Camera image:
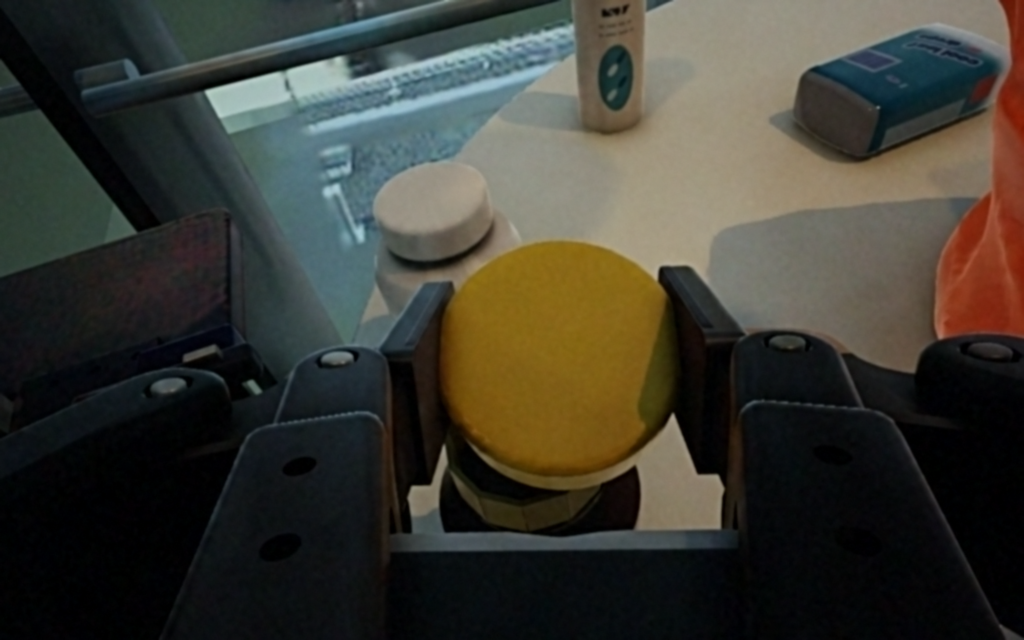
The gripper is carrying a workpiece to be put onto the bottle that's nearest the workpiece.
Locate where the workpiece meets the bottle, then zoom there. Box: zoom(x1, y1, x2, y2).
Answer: zoom(350, 190, 790, 630)
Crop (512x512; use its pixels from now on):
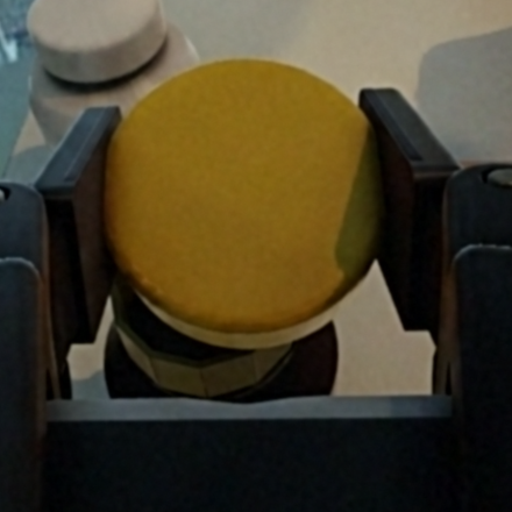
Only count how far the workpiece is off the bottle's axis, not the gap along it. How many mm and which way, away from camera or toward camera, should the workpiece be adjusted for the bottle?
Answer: 4.4 mm away from the camera.
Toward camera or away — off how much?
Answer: 4.4 mm toward the camera.
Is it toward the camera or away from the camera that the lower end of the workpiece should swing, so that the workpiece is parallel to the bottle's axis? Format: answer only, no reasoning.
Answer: Toward
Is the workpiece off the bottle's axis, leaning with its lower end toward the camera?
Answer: No
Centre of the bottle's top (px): (200, 276)
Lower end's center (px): (244, 217)
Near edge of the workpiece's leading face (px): (272, 348)
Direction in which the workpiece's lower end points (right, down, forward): [0.09, 0.41, 0.91]
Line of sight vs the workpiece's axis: 19 degrees
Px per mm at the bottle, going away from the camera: 4.5
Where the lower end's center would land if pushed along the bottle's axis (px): (254, 286)
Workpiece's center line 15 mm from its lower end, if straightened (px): (235, 157)
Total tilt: 18 degrees
